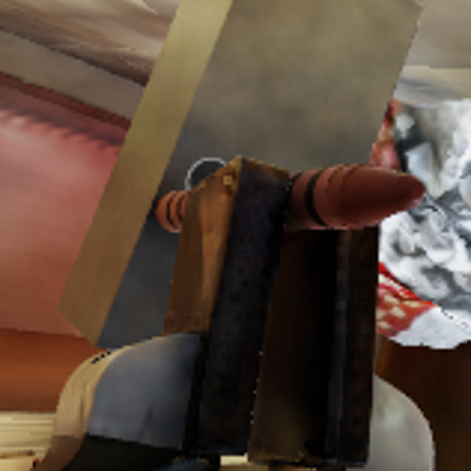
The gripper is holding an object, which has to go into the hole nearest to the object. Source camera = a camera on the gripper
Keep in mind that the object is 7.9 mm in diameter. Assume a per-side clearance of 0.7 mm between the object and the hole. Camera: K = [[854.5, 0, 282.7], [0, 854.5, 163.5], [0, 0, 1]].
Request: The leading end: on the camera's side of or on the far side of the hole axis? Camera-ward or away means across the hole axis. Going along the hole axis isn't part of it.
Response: Camera's side
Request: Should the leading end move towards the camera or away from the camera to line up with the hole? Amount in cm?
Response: Away, 0.71 cm
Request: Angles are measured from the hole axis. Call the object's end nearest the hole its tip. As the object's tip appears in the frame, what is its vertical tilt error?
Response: Tip tilted down
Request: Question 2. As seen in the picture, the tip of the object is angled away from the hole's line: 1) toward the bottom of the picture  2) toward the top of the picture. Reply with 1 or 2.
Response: 1
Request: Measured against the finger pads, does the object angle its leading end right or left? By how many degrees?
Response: 0 degrees
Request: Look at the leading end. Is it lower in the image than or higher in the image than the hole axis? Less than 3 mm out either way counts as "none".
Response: Lower
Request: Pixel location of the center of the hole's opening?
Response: (210, 183)
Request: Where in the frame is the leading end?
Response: (173, 212)
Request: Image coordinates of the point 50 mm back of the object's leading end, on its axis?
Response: (277, 203)
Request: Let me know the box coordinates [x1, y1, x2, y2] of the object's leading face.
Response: [155, 193, 191, 231]
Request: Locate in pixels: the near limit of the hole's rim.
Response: (189, 179)
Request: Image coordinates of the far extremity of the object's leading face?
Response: (191, 215)
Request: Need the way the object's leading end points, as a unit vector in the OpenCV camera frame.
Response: [-0.42, 0.08, 0.90]
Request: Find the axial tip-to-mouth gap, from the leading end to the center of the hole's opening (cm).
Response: 0.12 cm
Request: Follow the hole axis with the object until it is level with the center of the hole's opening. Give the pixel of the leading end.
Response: (171, 211)
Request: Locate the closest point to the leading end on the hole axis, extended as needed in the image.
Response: (212, 183)
